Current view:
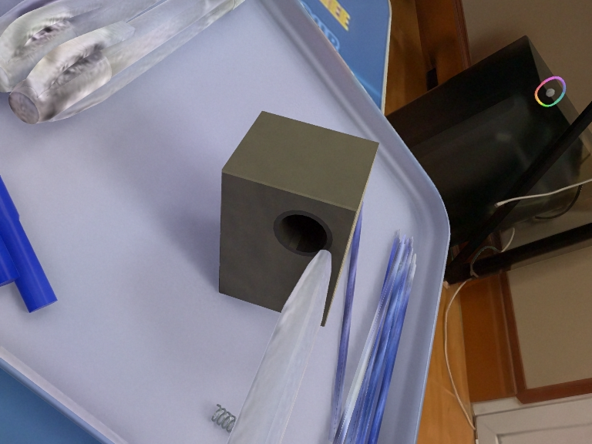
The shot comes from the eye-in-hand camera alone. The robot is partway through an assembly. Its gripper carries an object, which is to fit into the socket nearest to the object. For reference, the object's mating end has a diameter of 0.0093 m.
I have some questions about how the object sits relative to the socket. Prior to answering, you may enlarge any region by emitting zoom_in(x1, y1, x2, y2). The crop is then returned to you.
zoom_in(200, 170, 440, 410)
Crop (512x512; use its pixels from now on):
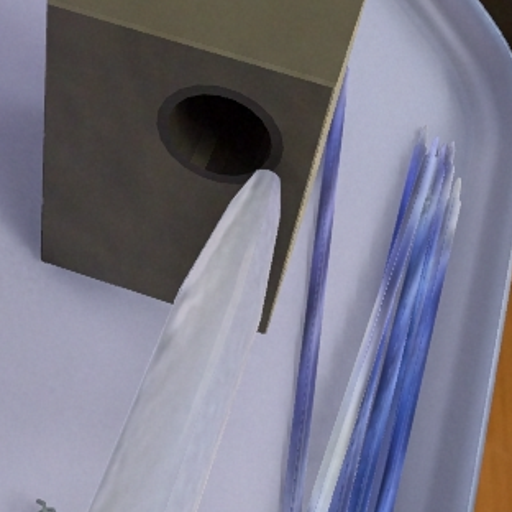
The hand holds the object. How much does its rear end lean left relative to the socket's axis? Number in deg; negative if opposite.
0
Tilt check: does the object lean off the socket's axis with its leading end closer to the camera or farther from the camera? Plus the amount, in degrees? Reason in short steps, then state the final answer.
If it were straight, the object would be seen about 47° from end-on
It's seen about 55° from end-on
Its rear end leans 55 - 47 = 8° farther from the camera, so its leading end points closer to the camera
Answer: 8 degrees closer
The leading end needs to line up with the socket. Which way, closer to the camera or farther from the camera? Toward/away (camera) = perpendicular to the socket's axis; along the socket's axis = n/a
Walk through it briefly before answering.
Leading end at (267, 178), socket at (219, 136)
Gap along the axis ≈ 0.7 mm
Pushed straight in, it lands at (268, 174)
Its miss has a component of 17.0 px farther from the camera
Scale that way ≈ 5.89 px/mm
Offset = 17.0 / 5.89 = 2.9 mm
Answer: Closer
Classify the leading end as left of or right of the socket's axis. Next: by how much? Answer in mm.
7.0 mm right
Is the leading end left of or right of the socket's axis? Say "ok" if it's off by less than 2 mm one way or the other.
Right
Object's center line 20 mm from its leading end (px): (213, 322)
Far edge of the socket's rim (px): (206, 170)
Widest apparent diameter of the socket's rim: 108 px
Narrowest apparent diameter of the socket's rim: 75 px
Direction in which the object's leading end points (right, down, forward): [0.32, -0.73, 0.60]
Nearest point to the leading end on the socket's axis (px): (217, 140)
